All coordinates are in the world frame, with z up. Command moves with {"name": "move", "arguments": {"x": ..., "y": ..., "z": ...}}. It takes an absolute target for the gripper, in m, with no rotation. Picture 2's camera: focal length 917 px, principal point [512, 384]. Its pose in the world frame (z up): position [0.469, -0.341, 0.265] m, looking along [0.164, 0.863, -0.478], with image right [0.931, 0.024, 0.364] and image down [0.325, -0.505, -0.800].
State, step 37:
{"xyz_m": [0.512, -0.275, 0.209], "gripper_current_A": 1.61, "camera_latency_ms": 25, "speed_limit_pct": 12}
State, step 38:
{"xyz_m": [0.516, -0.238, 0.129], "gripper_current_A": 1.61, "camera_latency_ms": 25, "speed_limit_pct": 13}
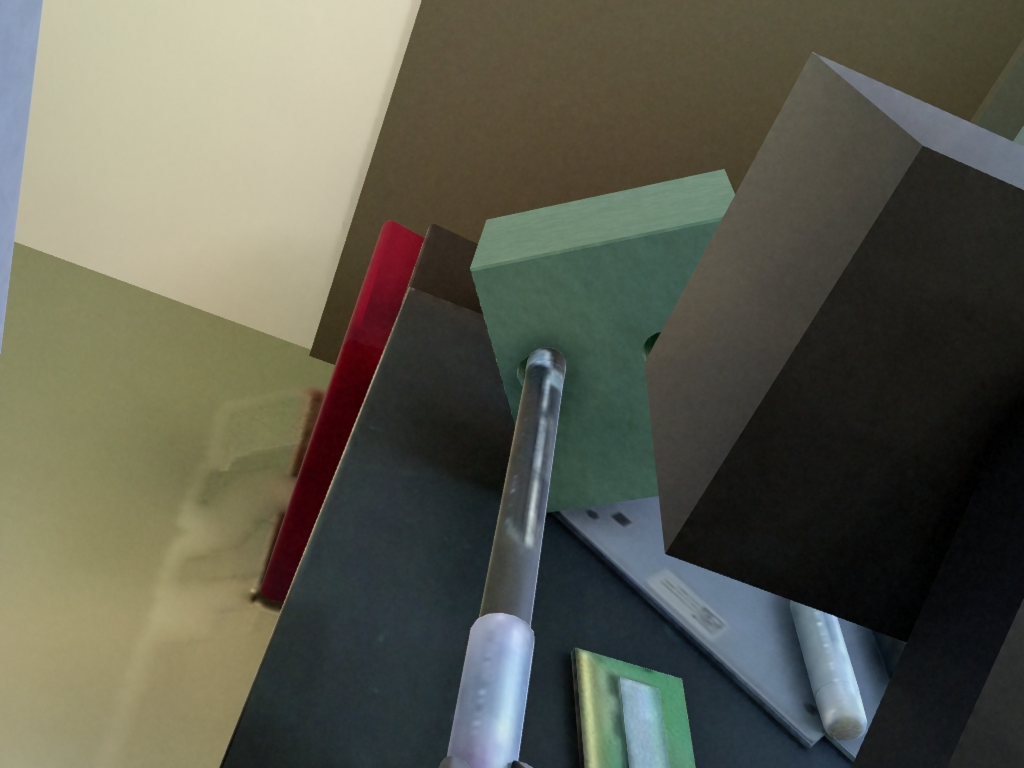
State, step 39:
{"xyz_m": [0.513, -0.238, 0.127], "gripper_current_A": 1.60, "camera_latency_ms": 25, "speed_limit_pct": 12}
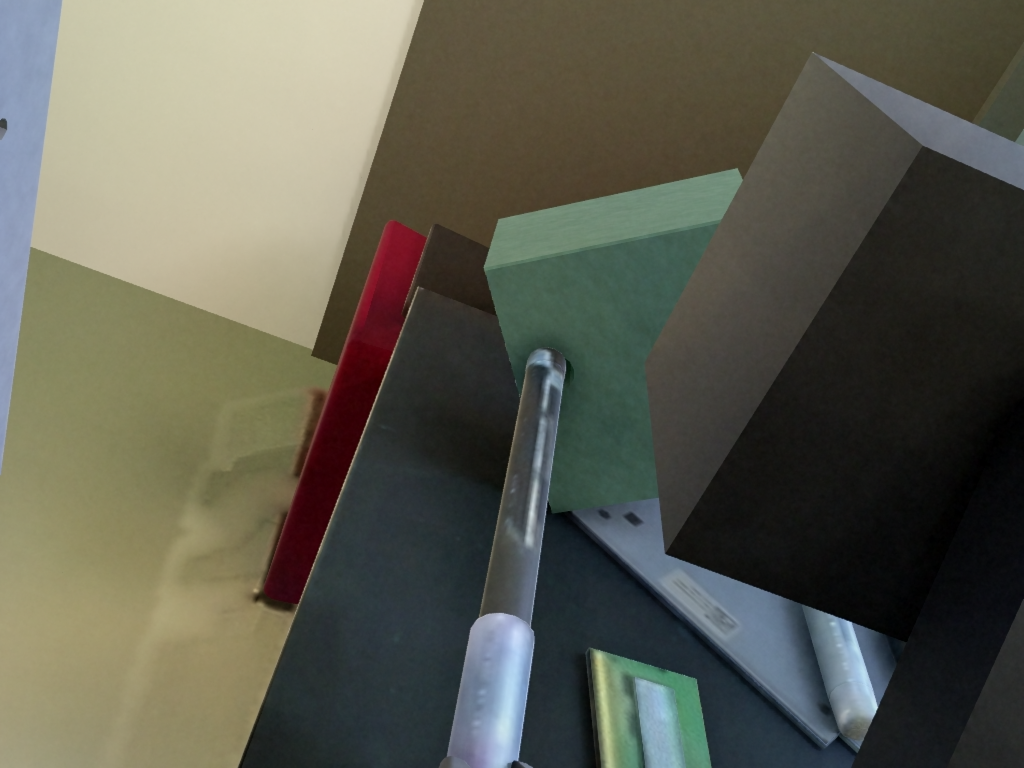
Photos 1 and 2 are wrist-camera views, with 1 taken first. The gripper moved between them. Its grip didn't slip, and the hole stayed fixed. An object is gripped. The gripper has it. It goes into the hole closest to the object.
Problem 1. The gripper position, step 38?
[0.516, -0.238, 0.129]
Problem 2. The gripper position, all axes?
[0.513, -0.238, 0.127]
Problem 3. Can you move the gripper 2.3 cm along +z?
{"name": "move", "arguments": {"x": 0.513, "y": -0.238, "z": 0.150}}
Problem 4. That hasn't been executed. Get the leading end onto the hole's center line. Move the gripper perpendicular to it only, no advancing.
{"name": "move", "arguments": {"x": 0.516, "y": -0.238, "z": 0.122}}
